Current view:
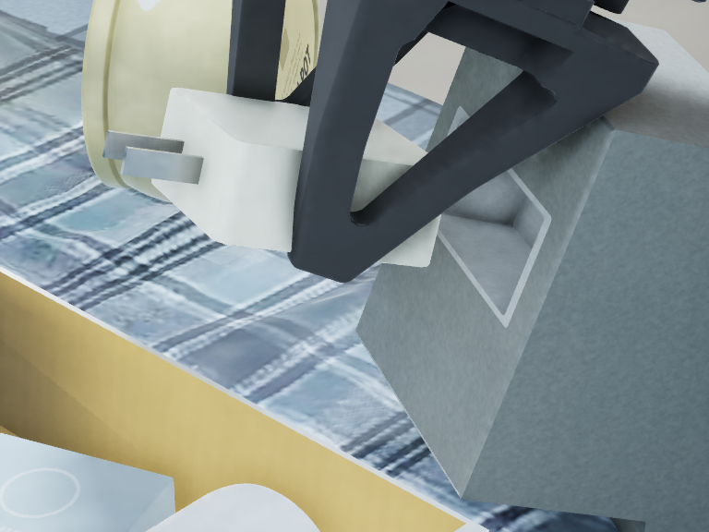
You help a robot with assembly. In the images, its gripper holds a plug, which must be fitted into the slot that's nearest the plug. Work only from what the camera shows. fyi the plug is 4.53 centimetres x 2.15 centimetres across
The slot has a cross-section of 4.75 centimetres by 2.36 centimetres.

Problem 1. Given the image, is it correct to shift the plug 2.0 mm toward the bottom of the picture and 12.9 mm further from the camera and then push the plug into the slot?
Not yet. That move goes the wrong way. Tilt the plug's back end 3° toward the top of the picture, pivoting on its leading end. Turn it 11° clockwise, as seen from its back end. Move the plug 2.0 mm toward the bottom of the picture and 12.9 mm nearer to the camera. Then guide it straight in.
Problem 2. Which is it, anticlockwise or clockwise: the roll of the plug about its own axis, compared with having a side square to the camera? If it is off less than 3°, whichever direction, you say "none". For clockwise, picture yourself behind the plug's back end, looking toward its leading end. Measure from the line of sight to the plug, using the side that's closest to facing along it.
Clockwise
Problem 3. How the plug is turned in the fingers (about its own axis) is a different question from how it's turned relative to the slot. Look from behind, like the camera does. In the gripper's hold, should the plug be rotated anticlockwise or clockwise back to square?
It should be rotated clockwise by 12 degrees.
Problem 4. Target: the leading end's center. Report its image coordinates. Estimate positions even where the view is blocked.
(403, 189)
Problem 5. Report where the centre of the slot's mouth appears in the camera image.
(482, 213)
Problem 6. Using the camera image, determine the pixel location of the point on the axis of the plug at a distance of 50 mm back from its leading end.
(186, 161)
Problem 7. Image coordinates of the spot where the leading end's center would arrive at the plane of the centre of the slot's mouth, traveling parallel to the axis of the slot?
(455, 199)
